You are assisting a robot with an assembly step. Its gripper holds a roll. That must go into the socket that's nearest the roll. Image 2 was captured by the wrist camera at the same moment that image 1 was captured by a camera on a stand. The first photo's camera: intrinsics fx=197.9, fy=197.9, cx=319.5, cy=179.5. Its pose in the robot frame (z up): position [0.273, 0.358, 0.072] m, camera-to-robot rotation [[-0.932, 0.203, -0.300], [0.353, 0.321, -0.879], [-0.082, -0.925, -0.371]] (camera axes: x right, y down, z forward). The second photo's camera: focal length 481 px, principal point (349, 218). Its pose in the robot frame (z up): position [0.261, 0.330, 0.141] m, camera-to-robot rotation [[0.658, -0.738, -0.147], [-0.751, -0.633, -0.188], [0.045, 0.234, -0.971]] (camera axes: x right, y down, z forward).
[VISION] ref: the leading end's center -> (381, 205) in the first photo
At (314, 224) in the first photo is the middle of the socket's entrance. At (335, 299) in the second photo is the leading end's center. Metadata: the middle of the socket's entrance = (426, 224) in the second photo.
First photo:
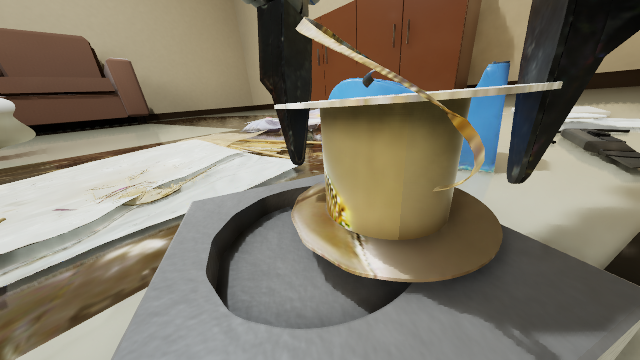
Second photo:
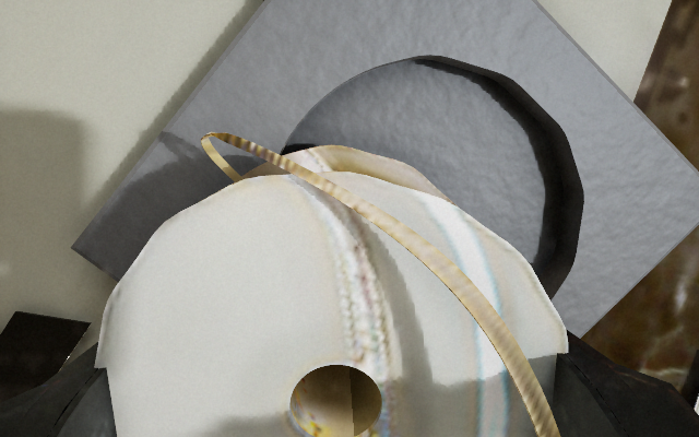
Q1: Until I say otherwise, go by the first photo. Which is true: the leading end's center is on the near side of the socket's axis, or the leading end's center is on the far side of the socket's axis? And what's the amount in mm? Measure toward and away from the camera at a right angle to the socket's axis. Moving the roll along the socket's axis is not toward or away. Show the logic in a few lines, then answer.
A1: The first photo: leading end at (381, 205), socket at (314, 224)
The second photo: leading end at (335, 299), socket at (426, 224)
Let g be the gap along the axis, d the offset away from the first photo's camera, and s the offset to the right in the first photo
s ≈ 27.8 mm
In the first photo it looks 4.3 mm out along the axis: 0.83 g + 0.55 d - 0.11 s = 4.3
In the second photo it looks 0.7 mm out along the axis: 0.32 g + 0.9 d - 0.29 s = 0.7
Solving: g = 3.2 mm, d = 8.6 mm
=> far side, 8.6 mm
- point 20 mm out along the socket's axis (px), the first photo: (309, 178)
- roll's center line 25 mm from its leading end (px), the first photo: (383, 147)
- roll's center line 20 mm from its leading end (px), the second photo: (337, 337)
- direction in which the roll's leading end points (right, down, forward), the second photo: [-0.04, -0.23, 0.97]
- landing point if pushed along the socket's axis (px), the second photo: (335, 294)
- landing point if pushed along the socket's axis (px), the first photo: (381, 212)
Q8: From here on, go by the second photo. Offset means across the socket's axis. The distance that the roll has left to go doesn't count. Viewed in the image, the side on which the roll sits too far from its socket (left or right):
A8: Left
